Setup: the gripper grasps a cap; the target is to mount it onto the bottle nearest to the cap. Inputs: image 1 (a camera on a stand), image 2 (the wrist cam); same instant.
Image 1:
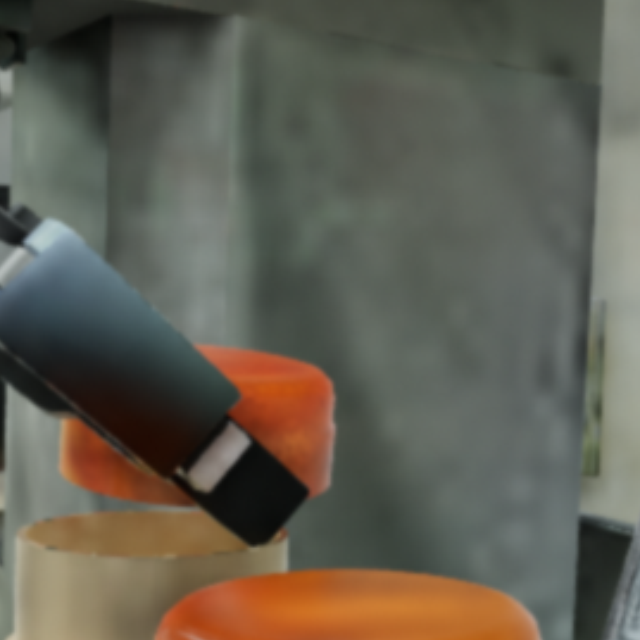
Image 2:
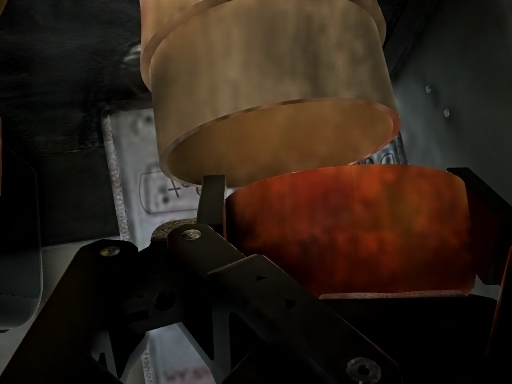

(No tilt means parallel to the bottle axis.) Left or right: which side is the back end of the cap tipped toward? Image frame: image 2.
Left

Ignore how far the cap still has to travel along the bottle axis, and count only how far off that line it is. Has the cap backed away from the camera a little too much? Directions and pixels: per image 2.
Yes

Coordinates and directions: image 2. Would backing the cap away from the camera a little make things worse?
Yes

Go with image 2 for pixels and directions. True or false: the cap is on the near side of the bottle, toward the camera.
False

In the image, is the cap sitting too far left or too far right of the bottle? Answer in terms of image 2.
Right

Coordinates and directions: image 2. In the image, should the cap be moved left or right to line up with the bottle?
Left

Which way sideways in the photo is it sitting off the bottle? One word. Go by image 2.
right
